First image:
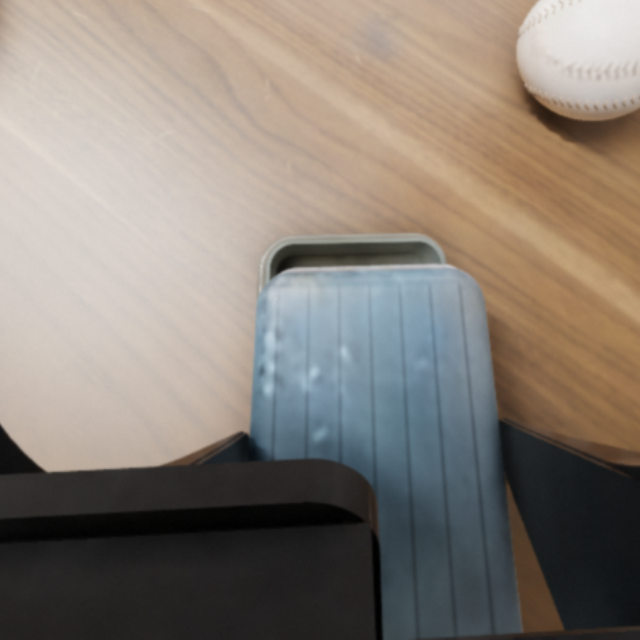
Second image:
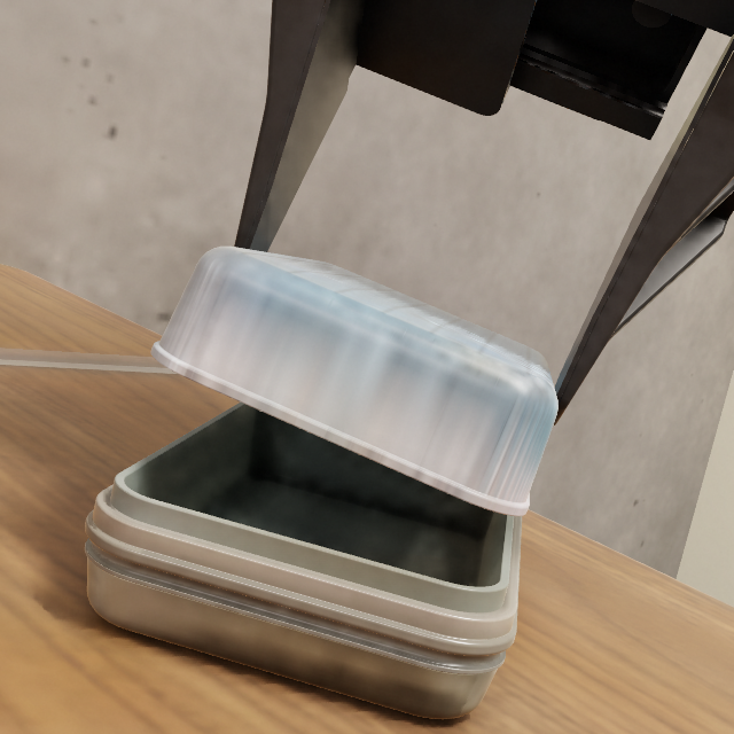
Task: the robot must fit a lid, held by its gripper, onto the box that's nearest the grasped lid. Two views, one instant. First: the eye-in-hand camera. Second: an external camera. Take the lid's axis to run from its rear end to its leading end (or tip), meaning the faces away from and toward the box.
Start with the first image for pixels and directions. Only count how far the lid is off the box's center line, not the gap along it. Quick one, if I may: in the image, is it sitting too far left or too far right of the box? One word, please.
right

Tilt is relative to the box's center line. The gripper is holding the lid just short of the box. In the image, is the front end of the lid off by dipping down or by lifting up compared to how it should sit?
up

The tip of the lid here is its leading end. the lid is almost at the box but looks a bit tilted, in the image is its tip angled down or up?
its tip is angled up.

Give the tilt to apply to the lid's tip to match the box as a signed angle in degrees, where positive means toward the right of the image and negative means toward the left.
-9°

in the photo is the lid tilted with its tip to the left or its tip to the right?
right

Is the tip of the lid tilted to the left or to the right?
The tip is tilted to the right.

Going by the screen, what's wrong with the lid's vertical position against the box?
It's low

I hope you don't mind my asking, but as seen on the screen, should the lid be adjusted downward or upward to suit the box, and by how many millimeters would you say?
Upward, 14.6 mm

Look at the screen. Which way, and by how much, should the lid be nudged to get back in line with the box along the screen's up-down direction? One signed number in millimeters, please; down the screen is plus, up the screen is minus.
-14.6 mm
